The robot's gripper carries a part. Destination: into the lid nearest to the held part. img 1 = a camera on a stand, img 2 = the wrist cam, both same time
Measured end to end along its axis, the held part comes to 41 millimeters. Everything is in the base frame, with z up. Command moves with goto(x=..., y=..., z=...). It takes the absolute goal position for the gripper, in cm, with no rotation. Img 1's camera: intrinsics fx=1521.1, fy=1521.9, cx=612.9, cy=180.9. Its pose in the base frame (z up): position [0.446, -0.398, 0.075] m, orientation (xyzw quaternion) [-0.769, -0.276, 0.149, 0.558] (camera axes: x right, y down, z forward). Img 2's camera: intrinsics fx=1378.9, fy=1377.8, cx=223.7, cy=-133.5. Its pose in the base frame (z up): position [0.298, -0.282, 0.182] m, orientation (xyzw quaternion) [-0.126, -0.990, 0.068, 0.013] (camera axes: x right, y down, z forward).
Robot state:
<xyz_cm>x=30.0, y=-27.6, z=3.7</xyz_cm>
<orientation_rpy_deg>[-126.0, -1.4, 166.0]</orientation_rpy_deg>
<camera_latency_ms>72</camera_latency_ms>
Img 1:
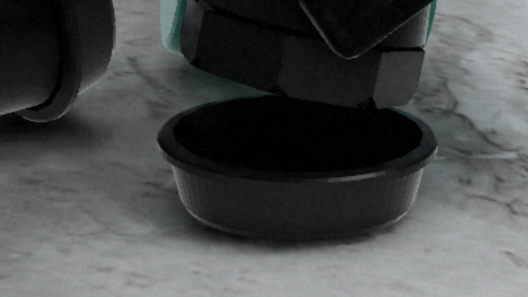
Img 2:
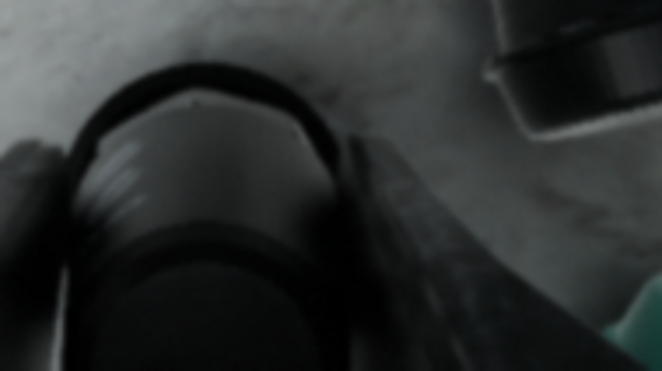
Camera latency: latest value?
72 ms
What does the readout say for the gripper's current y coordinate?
-27.6
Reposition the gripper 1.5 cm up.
goto(x=30.0, y=-27.6, z=5.2)
